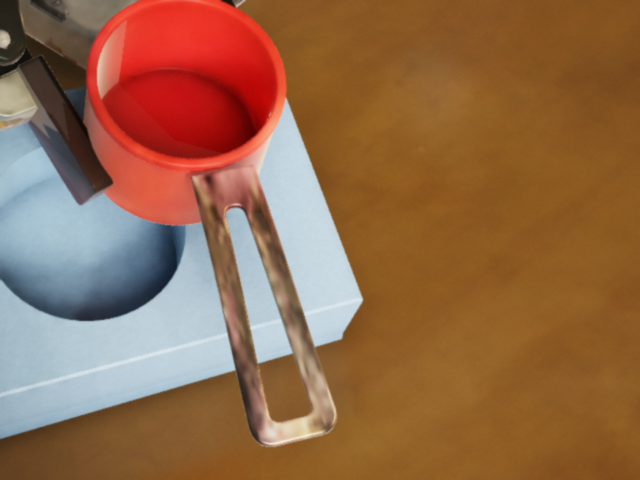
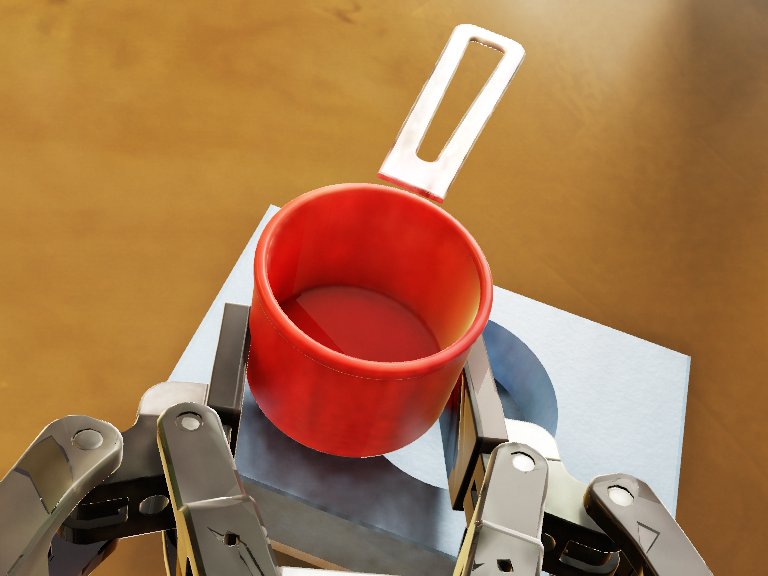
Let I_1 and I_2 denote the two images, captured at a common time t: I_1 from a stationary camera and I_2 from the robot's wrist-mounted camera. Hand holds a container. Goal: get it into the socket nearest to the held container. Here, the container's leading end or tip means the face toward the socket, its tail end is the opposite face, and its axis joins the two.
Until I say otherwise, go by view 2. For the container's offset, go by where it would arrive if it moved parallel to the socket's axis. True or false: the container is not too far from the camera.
True

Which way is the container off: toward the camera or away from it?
Toward the camera, 12.5 mm.

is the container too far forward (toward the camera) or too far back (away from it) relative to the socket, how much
too far forward, 12.5 mm

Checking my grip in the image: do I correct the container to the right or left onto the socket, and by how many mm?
Right, 27.3 mm

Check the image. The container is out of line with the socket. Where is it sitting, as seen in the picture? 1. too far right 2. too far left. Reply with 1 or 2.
2
